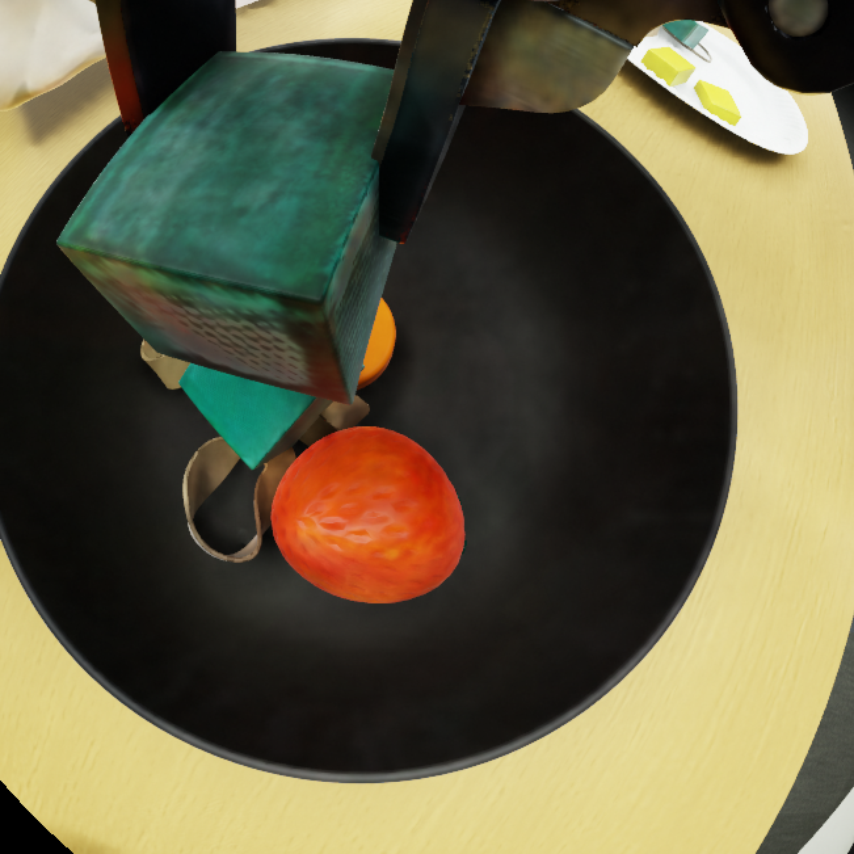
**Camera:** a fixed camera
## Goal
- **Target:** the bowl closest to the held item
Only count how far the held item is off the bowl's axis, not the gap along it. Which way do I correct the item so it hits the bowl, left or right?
right
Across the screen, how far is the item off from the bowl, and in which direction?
12.4 mm to the left
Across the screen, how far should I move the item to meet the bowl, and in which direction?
12.4 mm to the right
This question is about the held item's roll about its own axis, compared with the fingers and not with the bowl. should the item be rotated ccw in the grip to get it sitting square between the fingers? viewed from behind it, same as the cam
no
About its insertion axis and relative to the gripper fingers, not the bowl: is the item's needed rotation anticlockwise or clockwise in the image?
clockwise
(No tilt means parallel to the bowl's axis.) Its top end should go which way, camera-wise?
Toward the camera.
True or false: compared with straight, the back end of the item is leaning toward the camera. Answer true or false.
false
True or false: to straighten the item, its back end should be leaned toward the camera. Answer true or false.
true
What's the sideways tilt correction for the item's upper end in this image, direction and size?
Right, 2.1°
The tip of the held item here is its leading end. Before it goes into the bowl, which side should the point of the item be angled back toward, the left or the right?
It should be angled back toward the left.
